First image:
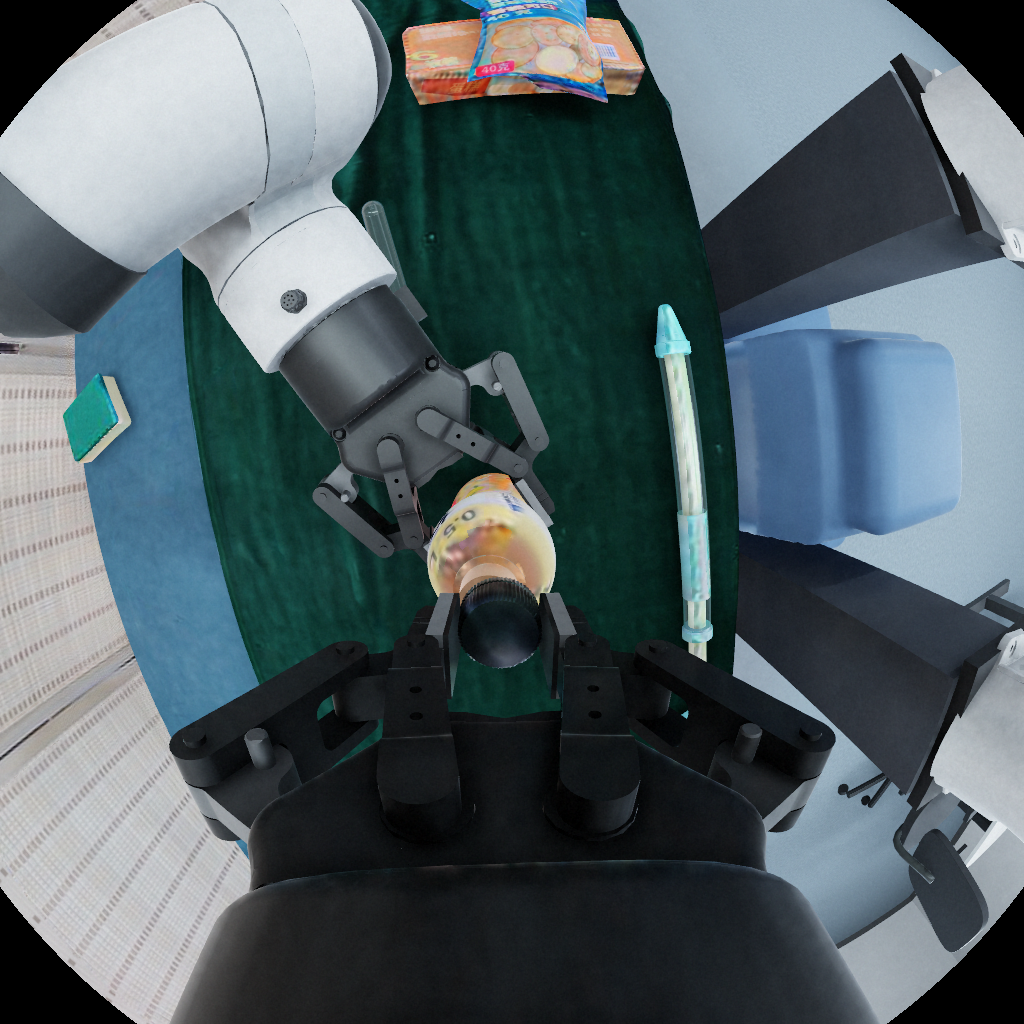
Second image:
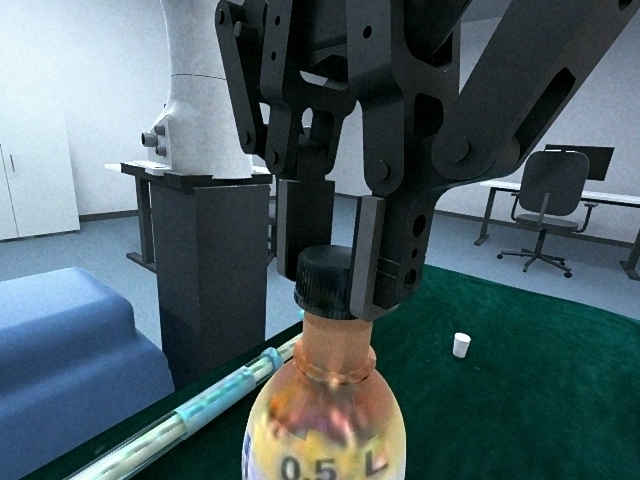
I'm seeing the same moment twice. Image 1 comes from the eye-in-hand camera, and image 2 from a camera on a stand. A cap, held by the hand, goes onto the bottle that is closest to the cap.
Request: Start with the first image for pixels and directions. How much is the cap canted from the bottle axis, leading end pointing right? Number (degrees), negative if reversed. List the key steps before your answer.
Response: Leading end at [499, 613]
10 mm back along its center line: [499, 626]
If it were straight, that would be at [499, 625]
The difference has a component of 0.1 px right
At about 2.83 px/mm, that's 0.1 / 2.83 = 0.0 mm
Its tail end leans asin(0.0 / 10) = 0° that way
Final answer: 0

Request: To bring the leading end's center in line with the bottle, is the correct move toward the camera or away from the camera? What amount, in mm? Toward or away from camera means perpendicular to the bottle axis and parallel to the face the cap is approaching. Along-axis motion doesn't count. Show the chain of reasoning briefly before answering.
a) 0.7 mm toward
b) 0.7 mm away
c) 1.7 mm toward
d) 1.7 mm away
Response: The first image: leading end at [499, 613], bottle at [489, 605]
The second image: leading end at [334, 299], bottle at [338, 314]
Let g be the gap along the axis, d the offset away from the first image's camera, and s the offset to the right in the first image
s ≈ 3.8 mm
In the first image it looks 2.8 mm out along the axis: 0.39 g + 0.92 d - 0.03 s = 2.8
In the second image it looks 4.9 mm out along the axis: 0.87 g + 0.37 d + 0.32 s = 4.9
Solving: g = 3.5 mm, d = 1.7 mm
Final answer: c

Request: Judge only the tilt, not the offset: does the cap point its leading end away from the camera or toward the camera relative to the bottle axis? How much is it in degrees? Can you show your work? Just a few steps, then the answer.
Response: If it were straight, the cap would be seen about 24° from end-on
It's seen about 26° from end-on
Its tail end leans 26 - 24 = 2° away from the camera, so its leading end points toward the camera
Final answer: Toward, 2°
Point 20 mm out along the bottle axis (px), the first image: [488, 628]
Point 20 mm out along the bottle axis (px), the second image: [343, 261]
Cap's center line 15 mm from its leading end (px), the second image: [339, 260]
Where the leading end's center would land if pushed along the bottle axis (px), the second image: [333, 308]
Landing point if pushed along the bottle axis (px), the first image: [499, 609]

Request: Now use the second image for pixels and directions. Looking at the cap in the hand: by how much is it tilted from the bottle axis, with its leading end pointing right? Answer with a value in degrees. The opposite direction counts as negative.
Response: -1
